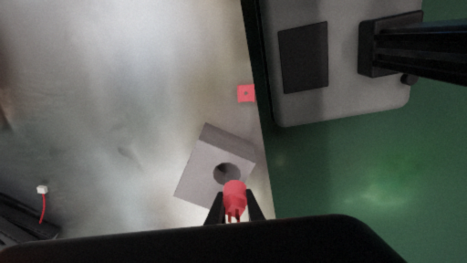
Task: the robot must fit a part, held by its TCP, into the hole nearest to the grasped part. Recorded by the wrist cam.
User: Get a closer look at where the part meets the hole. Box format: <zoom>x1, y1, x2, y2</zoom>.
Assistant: <zoom>180, 140, 280, 240</zoom>
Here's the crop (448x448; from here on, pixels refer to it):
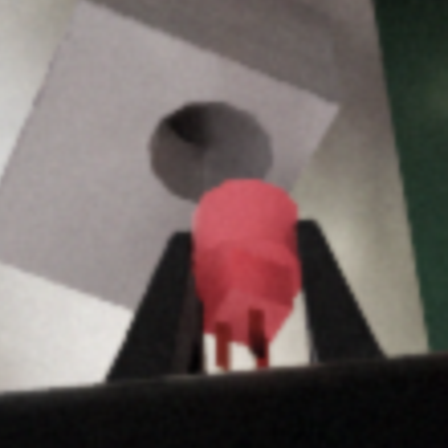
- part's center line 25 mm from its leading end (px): [248, 341]
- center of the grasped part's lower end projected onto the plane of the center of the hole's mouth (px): [247, 171]
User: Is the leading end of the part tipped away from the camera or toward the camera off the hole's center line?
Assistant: toward
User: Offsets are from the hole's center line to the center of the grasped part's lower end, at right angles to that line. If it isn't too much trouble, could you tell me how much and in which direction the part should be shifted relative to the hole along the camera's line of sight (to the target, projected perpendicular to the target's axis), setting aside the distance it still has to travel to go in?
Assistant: 3 mm toward the camera
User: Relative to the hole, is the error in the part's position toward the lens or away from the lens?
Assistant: Away from the lens
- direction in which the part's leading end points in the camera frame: [-0.01, -0.46, 0.89]
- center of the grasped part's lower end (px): [246, 216]
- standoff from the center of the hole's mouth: 12 mm
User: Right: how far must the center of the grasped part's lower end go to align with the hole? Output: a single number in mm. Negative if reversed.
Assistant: -7
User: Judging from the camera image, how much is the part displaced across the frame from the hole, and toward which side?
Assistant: 7 mm toward the right
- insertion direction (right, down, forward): [0.02, -0.40, 0.92]
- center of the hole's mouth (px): [210, 154]
